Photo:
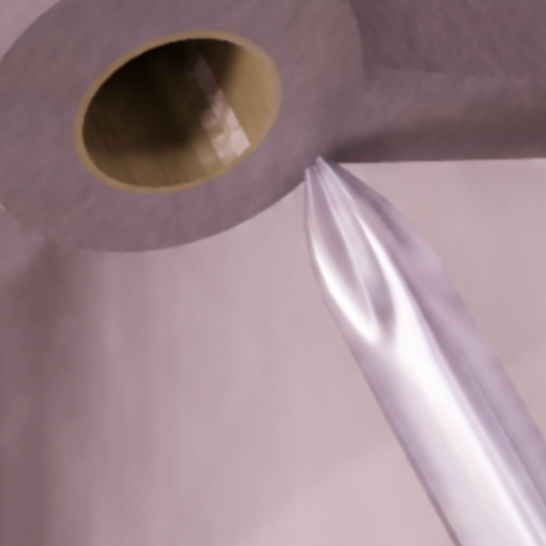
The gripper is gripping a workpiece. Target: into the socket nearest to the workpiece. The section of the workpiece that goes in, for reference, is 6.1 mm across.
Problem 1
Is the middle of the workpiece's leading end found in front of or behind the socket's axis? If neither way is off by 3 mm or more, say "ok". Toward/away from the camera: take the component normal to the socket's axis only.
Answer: behind
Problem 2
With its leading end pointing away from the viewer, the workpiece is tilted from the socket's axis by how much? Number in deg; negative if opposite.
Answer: -3
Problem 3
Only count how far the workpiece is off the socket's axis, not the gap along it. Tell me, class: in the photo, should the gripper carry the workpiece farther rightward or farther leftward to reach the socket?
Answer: It should carry it farther leftward.
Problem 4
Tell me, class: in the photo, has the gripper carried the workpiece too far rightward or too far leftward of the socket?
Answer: It has carried it too far rightward.
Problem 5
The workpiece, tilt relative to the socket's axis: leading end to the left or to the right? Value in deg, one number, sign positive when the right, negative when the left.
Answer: 0
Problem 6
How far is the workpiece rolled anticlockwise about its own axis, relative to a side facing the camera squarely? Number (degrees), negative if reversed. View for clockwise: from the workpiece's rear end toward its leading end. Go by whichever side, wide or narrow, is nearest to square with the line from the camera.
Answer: 27
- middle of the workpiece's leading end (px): (319, 166)
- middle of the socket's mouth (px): (181, 116)
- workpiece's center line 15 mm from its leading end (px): (459, 417)
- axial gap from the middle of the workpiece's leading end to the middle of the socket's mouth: 0.8 mm
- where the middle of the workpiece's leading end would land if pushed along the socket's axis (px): (312, 154)
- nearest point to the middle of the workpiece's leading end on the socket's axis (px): (188, 130)
